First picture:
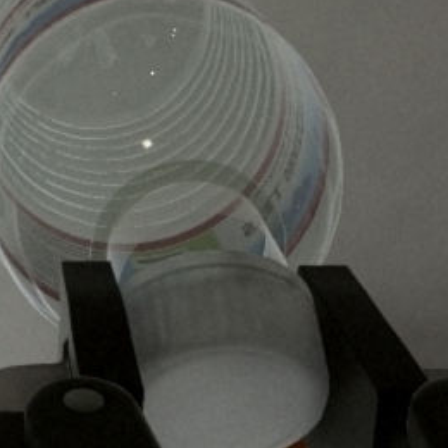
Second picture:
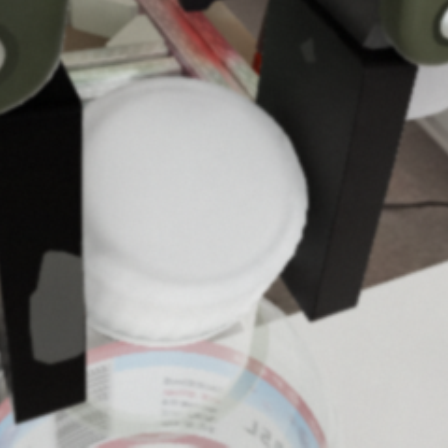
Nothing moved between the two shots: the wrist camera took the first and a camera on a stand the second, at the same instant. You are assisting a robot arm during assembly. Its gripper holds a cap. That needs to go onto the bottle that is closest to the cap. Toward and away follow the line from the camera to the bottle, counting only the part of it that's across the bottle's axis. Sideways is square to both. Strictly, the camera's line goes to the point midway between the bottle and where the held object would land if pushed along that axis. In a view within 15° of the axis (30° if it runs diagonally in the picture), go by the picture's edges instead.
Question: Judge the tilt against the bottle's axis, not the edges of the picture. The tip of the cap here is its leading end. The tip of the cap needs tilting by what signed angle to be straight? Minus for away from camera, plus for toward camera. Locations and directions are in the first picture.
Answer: -23°

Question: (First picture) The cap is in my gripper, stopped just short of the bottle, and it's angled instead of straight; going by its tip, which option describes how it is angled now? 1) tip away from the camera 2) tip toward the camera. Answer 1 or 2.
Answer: 2

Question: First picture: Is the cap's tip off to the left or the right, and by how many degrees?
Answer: The right, 10°

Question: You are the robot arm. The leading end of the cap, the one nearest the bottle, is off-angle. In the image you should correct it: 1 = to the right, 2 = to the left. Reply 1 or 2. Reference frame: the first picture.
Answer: 2
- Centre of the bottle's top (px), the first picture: [189, 256]
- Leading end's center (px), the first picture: [208, 320]
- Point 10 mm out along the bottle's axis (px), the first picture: [199, 284]
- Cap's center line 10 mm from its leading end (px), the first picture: [217, 380]
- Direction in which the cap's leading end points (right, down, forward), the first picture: [-0.01, -0.70, 0.71]
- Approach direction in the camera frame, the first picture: [-0.02, -0.35, 0.94]
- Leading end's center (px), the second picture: [165, 229]
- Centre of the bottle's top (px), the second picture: [162, 335]
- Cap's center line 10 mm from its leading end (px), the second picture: [180, 196]
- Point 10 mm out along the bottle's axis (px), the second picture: [165, 286]
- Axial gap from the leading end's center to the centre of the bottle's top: 21 mm
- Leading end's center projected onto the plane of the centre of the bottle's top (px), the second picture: [159, 338]
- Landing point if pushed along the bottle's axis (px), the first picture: [185, 258]
